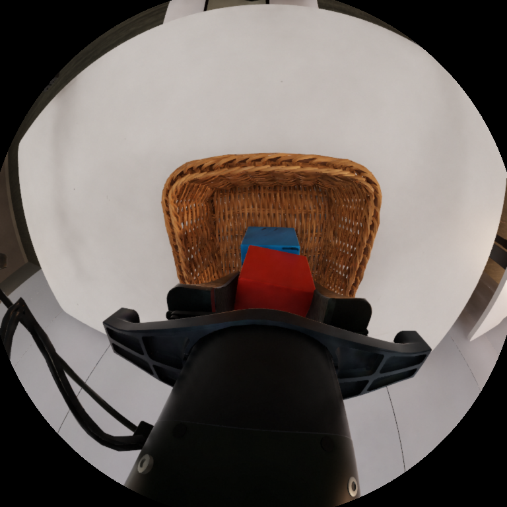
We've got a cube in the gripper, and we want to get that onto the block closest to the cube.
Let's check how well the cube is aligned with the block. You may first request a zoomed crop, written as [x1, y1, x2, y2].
[200, 220, 340, 360]
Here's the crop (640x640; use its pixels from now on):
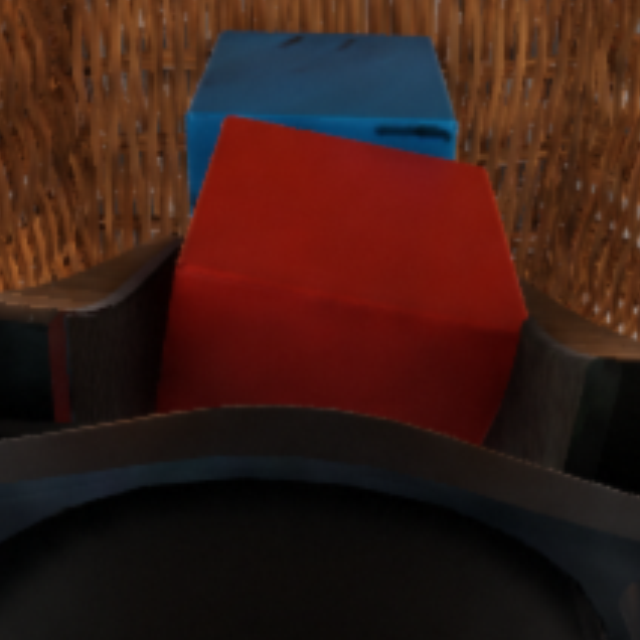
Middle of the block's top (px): x=318, y=235
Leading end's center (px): x=329, y=250
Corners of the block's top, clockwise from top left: x=182, y=113, x=460, y=121, x=433, y=340, x=195, y=331
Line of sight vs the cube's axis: 33°
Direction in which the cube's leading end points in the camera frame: [0.11, -0.45, 0.89]
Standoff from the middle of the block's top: 1.5 mm
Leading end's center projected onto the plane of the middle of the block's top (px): x=329, y=246
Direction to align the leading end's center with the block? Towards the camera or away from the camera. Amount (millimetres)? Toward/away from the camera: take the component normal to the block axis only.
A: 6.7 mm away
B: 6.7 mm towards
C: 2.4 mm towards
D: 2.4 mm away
C
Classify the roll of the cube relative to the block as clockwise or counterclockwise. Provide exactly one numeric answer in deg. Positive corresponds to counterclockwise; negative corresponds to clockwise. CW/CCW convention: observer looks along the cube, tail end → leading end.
-11
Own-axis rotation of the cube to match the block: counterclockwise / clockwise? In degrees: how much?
Counterclockwise, 11°
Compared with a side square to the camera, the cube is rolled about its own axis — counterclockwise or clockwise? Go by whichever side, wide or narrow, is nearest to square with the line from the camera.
Clockwise
